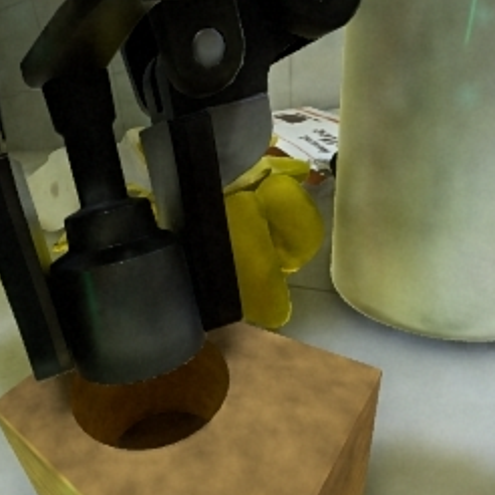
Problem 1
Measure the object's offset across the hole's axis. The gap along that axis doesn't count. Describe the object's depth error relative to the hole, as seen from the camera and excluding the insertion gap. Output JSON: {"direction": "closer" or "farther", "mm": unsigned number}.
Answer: {"direction": "farther", "mm": 2}

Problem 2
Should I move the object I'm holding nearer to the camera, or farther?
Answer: I should move it nearer.

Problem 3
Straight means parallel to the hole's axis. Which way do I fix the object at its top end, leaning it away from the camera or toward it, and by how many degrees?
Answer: Toward the camera, 16°
